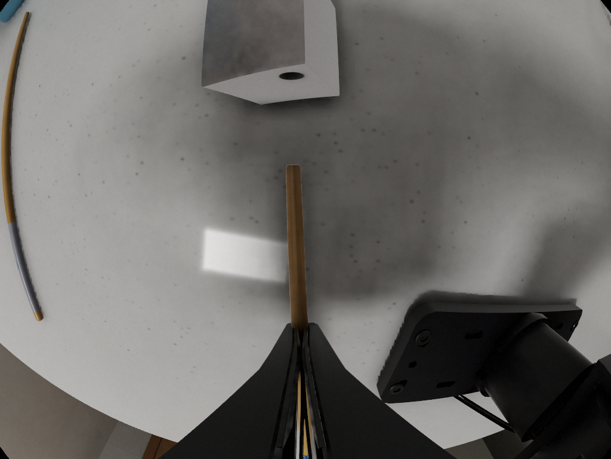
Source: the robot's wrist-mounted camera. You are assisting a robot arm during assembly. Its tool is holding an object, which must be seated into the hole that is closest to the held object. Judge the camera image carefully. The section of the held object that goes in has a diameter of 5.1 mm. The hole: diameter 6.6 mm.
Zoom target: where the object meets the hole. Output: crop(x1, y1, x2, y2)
crop(180, 10, 450, 280)
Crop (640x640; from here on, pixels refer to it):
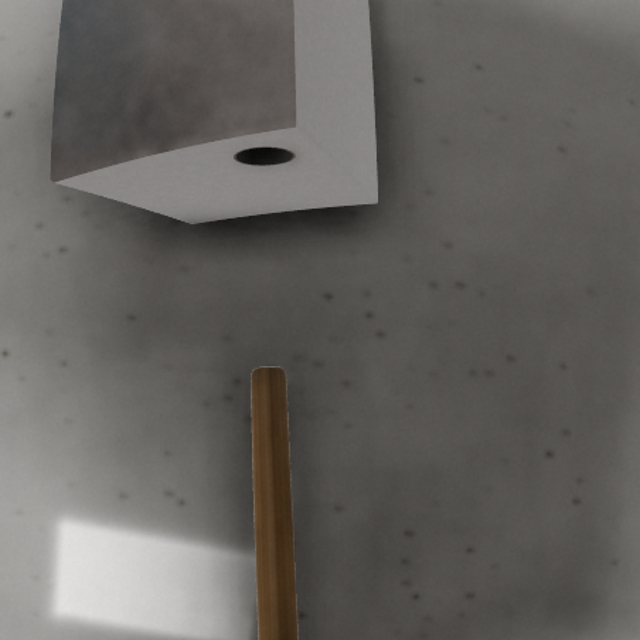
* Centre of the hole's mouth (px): [264, 156]
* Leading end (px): [268, 366]
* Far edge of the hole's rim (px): [264, 165]
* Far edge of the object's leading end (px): [268, 365]
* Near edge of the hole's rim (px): [264, 147]
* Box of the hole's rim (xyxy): [235, 147, 292, 165]
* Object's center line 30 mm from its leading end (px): [276, 600]
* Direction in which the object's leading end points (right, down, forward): [-0.02, -0.95, -0.30]
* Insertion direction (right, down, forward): [-0.02, -0.97, -0.26]
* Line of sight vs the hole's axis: 71 degrees
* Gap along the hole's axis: 25.3 mm
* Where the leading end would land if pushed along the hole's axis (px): [264, 162]
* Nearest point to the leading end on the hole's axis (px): [268, 367]
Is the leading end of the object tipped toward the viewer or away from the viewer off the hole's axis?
Toward
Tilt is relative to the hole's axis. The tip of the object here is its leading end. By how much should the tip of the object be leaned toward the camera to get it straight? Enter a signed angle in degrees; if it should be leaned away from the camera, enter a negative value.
-2°
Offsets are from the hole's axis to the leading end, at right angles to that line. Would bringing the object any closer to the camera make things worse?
No
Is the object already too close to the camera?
No
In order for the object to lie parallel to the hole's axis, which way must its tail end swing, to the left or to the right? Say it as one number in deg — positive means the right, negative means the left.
0
